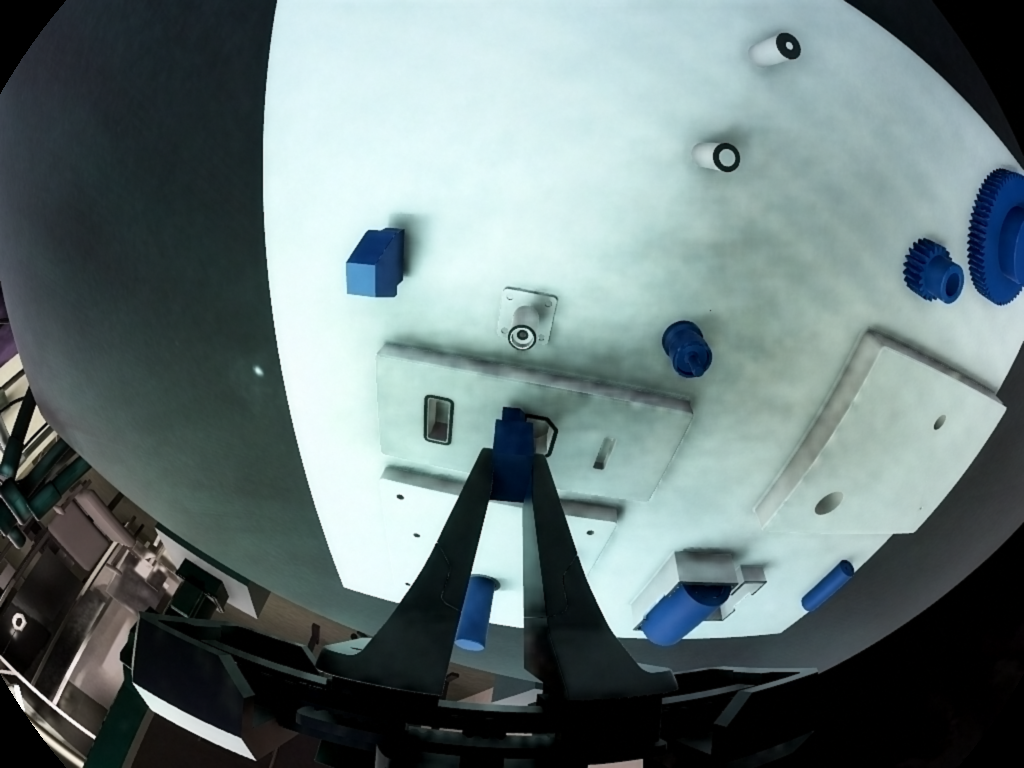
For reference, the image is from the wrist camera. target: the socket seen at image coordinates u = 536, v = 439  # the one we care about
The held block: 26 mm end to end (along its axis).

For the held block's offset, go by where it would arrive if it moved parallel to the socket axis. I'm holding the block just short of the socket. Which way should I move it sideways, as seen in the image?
Right.

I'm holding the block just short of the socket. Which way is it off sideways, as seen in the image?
Left.

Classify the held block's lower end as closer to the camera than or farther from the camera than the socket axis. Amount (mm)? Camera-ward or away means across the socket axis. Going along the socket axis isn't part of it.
7.0 mm closer

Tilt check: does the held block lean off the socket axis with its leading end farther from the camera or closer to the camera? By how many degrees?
1° farther

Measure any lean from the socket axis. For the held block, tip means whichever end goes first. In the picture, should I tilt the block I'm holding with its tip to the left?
No
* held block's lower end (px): (512,426)
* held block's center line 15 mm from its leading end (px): (510,454)
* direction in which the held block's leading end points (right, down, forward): [0.02, -0.54, 0.84]
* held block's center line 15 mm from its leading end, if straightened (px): (506,455)
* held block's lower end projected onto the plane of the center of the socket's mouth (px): (512,422)
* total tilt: 5°
